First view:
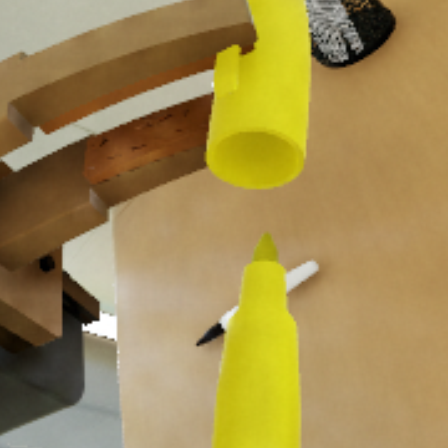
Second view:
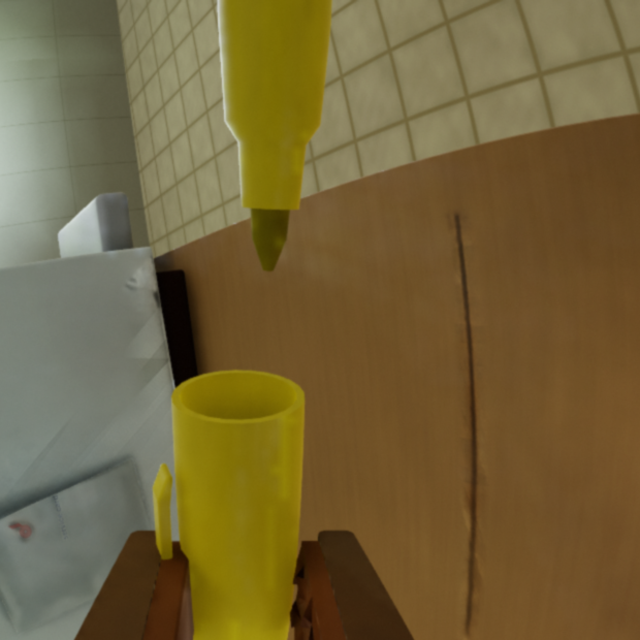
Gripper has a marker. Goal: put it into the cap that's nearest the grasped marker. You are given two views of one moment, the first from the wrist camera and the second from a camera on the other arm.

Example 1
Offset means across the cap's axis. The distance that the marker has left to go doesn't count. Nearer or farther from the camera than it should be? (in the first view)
farther
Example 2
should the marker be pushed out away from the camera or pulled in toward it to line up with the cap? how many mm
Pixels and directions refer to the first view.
pulled in toward the camera, 2 mm
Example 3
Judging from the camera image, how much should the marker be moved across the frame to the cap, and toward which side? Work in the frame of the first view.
2 mm toward the left
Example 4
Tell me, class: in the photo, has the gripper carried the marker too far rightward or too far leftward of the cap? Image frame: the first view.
It has carried it too far rightward.
